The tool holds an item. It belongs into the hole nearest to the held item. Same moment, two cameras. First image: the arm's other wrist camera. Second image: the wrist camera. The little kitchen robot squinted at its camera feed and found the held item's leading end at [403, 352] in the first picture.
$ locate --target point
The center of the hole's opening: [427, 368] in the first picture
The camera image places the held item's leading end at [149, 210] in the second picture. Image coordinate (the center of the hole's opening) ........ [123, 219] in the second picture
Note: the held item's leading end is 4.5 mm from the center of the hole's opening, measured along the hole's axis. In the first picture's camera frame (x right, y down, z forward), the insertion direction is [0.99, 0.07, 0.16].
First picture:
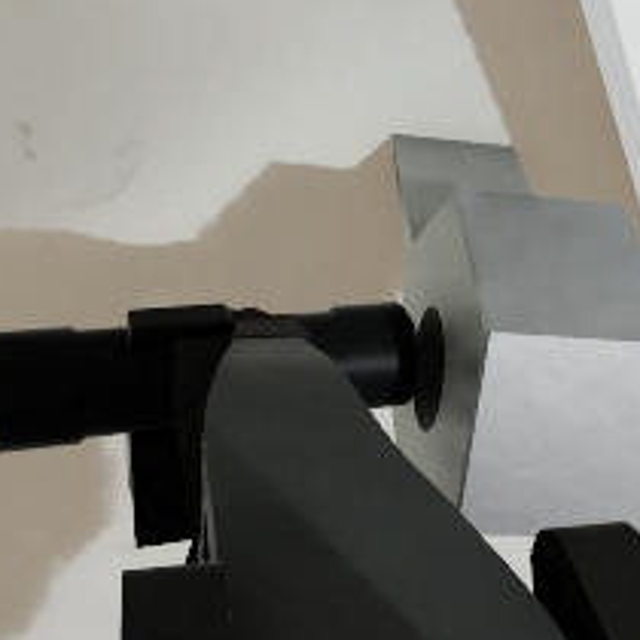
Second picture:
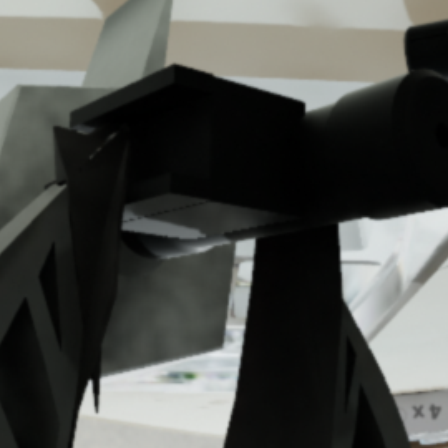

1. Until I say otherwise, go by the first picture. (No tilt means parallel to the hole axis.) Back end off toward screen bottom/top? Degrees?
Toward screen bottom, 9°
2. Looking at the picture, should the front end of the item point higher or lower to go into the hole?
lower
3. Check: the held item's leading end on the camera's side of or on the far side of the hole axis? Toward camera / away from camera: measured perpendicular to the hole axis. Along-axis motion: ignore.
Camera's side
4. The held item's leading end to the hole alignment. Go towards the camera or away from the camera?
Away
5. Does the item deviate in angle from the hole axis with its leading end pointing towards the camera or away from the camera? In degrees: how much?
Away, 8°
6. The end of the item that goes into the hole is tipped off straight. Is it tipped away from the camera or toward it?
away
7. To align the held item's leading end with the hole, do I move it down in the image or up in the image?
Down
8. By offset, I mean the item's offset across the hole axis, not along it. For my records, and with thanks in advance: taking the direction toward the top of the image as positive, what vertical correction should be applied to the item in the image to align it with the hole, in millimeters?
-2 mm
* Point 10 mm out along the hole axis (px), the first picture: [369, 365]
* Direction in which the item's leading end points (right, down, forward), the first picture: [0.95, -0.08, 0.30]
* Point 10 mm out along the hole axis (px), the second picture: [157, 201]
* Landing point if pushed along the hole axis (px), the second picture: [135, 218]
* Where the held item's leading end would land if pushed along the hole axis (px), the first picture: [429, 354]
